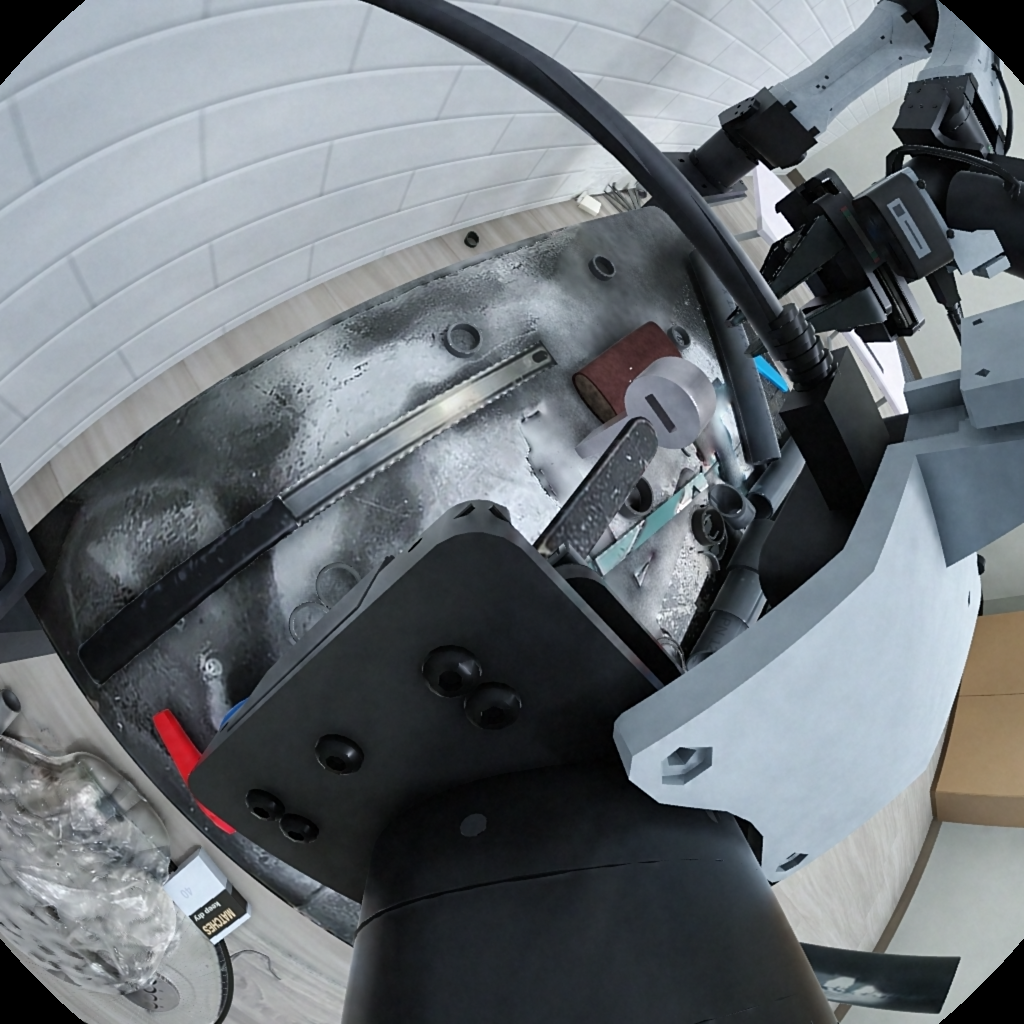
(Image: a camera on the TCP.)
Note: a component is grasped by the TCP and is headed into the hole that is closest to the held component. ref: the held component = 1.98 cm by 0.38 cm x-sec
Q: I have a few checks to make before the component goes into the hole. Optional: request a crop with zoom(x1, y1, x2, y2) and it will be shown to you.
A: zoom(530, 350, 690, 510)
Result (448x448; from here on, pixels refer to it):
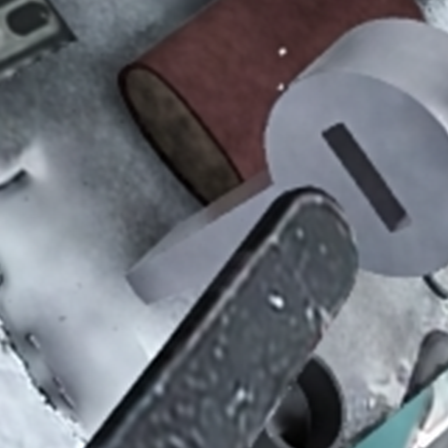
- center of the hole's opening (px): [367, 178]
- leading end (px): [336, 213]
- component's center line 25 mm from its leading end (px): [271, 307]
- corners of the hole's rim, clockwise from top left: [319, 133], [341, 120], [414, 223], [390, 234]
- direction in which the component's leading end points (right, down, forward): [0.58, -0.68, 0.46]
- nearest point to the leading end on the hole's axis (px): [324, 225]
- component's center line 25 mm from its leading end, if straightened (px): [259, 298]
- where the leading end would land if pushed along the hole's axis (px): [379, 165]
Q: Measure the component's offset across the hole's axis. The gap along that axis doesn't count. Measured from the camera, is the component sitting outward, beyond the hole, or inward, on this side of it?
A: Inward
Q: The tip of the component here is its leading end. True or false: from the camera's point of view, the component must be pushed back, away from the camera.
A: True
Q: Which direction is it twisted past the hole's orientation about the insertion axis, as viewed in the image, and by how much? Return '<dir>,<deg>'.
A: clockwise,10
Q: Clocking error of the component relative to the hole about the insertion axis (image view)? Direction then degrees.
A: CW 10 deg
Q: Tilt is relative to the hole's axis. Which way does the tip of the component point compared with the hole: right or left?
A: Left
